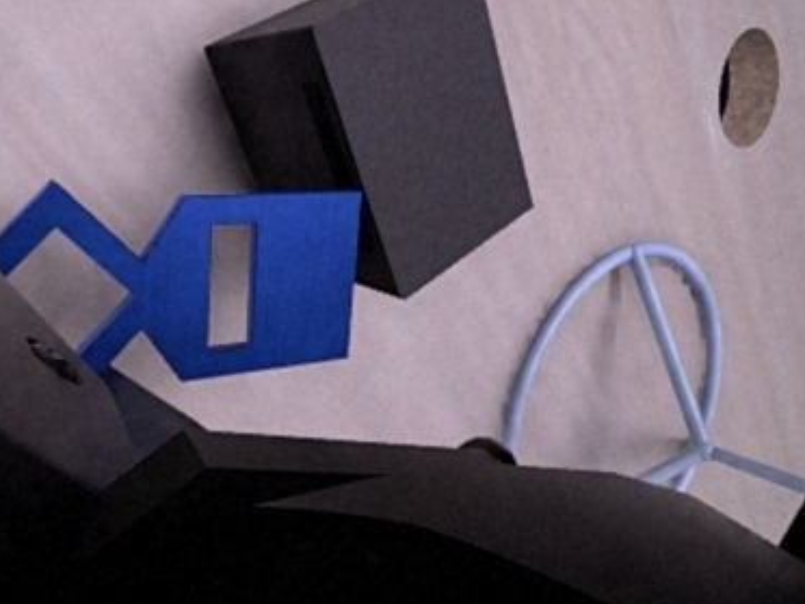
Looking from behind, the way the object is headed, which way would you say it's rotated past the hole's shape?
Clockwise.

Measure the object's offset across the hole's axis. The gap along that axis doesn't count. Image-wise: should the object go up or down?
Up

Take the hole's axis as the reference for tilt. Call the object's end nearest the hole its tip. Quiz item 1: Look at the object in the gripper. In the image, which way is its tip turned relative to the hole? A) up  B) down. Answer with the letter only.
B

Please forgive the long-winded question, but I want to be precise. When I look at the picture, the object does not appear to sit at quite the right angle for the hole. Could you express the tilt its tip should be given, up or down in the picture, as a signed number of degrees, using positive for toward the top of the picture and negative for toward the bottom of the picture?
+25.2°
